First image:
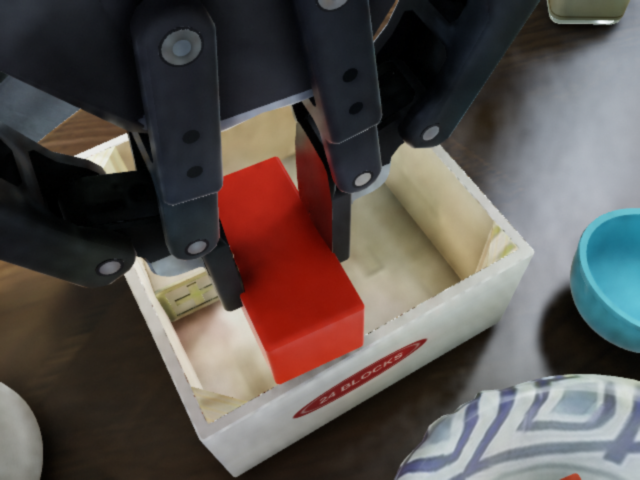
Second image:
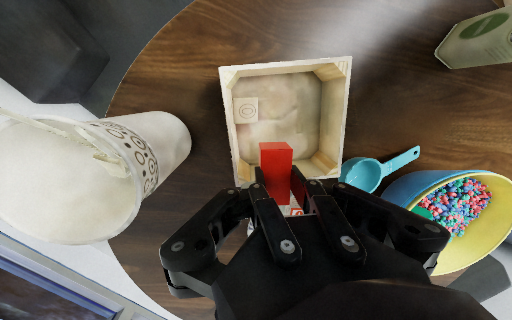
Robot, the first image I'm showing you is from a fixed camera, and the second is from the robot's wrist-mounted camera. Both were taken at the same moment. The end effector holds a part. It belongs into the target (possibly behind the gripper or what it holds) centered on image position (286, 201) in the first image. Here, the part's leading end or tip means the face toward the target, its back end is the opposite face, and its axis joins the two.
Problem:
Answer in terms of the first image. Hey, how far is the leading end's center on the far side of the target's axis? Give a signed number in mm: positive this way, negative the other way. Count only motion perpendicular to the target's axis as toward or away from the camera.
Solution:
-43
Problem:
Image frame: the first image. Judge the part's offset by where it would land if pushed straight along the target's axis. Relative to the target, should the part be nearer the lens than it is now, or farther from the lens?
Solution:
Farther
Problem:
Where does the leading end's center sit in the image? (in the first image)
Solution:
(282, 288)
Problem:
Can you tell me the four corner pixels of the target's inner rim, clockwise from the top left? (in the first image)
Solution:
(82, 159), (341, 45), (518, 249), (207, 425)
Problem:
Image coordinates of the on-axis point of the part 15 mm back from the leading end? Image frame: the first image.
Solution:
(277, 265)
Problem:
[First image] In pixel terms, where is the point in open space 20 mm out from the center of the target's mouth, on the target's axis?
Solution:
(281, 169)
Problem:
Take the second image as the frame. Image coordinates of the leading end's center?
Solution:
(271, 168)
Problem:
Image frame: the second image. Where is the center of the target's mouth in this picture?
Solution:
(287, 129)
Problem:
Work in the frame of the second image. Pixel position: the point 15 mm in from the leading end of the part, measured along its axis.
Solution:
(274, 173)
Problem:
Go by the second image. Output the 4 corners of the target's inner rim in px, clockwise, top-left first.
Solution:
(223, 71), (347, 60), (336, 174), (238, 184)
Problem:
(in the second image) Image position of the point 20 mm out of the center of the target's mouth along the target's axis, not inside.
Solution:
(291, 132)
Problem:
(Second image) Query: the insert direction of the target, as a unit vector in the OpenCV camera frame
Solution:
[-0.05, -0.35, 0.93]
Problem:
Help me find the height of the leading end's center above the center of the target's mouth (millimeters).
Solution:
14
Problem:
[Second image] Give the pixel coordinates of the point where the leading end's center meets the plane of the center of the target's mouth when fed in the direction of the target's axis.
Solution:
(270, 163)
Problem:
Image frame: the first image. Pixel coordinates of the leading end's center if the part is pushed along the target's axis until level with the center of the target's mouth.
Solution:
(286, 306)
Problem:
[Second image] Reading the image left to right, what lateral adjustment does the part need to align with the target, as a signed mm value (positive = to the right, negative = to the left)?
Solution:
+17 mm
